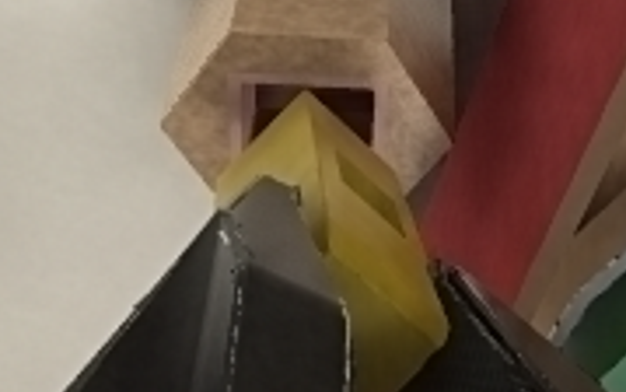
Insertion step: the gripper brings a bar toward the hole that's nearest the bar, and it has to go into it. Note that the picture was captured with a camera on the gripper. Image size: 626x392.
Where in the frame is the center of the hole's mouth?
(307, 136)

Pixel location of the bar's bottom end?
(306, 176)

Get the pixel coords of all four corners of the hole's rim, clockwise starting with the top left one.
(240, 82), (375, 89), (370, 187), (242, 180)

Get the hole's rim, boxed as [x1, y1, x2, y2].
[240, 82, 375, 187]

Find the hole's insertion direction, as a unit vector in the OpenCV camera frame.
[0.03, -0.53, 0.85]

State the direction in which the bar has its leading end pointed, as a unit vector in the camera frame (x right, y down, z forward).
[-0.12, -0.12, 0.99]

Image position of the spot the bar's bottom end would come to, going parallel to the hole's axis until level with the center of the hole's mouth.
(310, 137)

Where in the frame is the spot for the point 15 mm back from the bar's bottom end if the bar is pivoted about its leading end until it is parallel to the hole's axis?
(293, 287)

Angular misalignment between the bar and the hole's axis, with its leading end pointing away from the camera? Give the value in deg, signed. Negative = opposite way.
+25.6

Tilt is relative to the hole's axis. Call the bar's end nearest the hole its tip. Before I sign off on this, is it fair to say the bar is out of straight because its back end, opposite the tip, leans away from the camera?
No

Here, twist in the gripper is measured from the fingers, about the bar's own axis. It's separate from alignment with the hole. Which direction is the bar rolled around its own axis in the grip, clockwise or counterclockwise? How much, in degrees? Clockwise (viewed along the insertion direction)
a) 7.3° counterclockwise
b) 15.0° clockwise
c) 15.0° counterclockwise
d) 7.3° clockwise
b

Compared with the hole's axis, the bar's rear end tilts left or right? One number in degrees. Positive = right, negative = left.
+5.2

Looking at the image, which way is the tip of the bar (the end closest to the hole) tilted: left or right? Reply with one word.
left
